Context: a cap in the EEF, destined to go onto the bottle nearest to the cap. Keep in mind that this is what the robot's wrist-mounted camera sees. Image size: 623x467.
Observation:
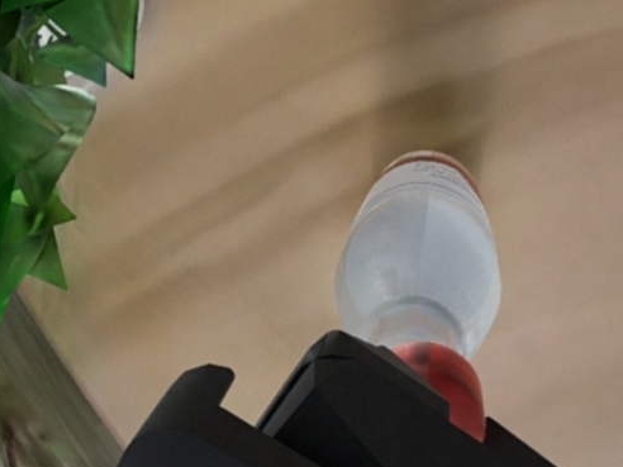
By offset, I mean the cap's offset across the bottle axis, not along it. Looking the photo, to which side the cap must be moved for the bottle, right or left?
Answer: Left
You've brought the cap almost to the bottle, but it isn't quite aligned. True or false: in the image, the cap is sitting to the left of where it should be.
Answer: False
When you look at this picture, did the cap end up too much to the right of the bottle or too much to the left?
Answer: right
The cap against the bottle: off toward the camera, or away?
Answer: away
